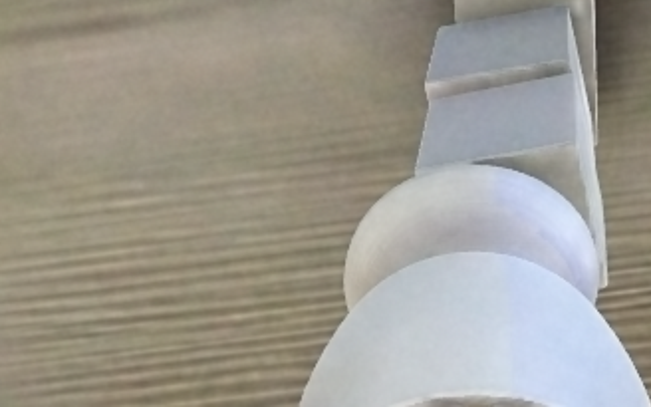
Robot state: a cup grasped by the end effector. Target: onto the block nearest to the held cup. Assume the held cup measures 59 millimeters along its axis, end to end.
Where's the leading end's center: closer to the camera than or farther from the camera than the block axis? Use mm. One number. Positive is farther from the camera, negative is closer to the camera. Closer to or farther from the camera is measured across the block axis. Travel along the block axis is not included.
-1.7

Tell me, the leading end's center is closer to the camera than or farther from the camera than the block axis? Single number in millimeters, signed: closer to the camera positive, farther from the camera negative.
1.7

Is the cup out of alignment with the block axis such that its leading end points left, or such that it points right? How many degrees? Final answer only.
left, 4 degrees

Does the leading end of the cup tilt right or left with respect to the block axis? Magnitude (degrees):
left, 4 degrees

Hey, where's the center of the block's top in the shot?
(511,233)

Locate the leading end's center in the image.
(471,275)

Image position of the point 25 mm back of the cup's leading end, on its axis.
(473,377)

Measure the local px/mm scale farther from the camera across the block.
5.0

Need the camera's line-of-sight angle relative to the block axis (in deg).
32 degrees

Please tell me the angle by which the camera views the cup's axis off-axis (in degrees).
34 degrees

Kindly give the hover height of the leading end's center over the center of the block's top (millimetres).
15.7 mm

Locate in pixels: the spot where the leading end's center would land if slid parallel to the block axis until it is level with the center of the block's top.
(476,222)
